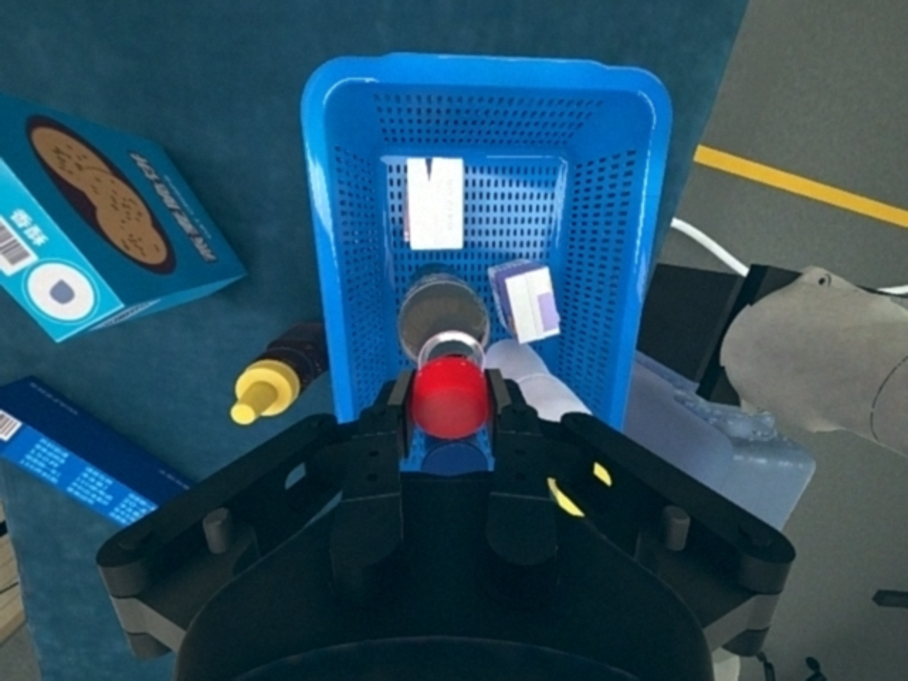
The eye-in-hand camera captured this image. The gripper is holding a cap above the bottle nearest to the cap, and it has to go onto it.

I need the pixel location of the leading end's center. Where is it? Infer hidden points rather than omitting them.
(450, 385)
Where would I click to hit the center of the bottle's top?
(455, 376)
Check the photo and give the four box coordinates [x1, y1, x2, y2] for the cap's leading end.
[414, 356, 486, 412]
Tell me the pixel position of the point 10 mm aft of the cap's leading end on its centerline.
(450, 402)
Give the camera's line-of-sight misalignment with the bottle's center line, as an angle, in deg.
24.0 degrees
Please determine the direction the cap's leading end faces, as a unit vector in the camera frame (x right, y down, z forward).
[-0.01, -0.54, 0.84]
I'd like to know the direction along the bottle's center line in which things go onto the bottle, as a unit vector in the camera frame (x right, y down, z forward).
[-0.09, -0.30, 0.95]
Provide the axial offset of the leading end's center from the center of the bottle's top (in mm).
9.1 mm
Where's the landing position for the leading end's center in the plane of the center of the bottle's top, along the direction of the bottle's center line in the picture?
(448, 377)
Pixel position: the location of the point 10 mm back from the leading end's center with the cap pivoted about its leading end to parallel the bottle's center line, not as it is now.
(452, 396)
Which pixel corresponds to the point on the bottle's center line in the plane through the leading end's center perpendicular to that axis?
(456, 385)
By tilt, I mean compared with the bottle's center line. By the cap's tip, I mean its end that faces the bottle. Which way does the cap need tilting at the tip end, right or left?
Left
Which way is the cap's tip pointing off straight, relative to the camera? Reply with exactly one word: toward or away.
toward
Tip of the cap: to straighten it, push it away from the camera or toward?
Away
